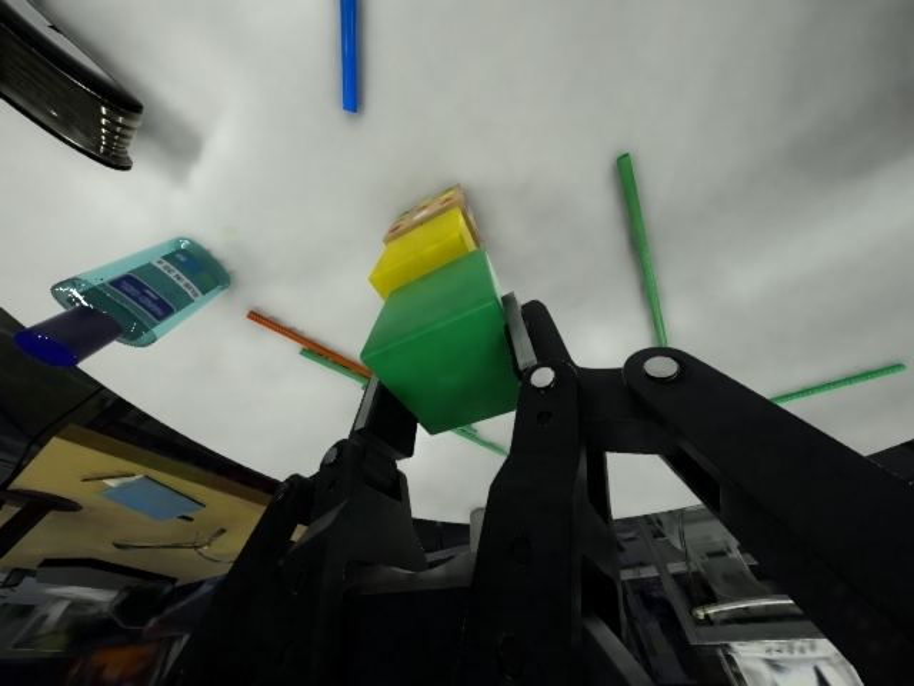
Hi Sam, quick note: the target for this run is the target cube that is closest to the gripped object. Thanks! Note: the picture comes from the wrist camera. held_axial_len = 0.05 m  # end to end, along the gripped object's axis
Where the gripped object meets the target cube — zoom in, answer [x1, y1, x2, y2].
[330, 150, 600, 420]
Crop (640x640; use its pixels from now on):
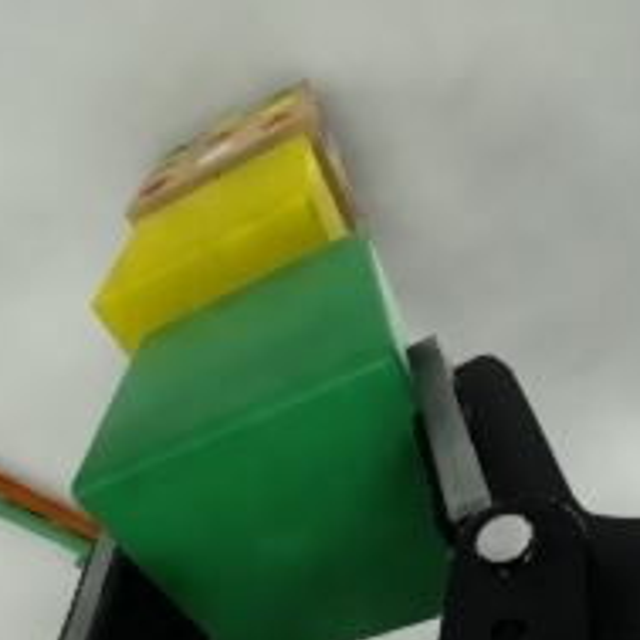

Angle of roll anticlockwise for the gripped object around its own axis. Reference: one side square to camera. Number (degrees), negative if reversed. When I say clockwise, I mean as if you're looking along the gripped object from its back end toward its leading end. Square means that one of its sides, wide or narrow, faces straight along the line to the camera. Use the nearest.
27

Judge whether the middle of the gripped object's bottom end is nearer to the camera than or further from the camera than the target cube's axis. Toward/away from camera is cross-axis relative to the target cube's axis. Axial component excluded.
further

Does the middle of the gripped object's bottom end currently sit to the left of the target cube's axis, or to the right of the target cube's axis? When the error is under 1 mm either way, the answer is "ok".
right

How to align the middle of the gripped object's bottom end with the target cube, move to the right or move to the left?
left

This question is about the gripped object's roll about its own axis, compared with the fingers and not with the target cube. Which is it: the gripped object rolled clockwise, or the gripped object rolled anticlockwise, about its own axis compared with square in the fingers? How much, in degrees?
5 degrees clockwise

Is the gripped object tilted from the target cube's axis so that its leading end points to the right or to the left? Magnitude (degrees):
1 degree right

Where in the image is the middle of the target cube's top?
(252, 355)

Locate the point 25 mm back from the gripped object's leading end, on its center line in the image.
(300, 450)

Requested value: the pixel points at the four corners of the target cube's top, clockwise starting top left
(85, 306), (307, 193), (402, 399), (213, 474)

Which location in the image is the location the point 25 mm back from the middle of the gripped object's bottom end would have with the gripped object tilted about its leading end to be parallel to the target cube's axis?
(302, 456)

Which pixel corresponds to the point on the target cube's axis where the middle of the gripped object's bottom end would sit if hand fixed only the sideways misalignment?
(251, 367)
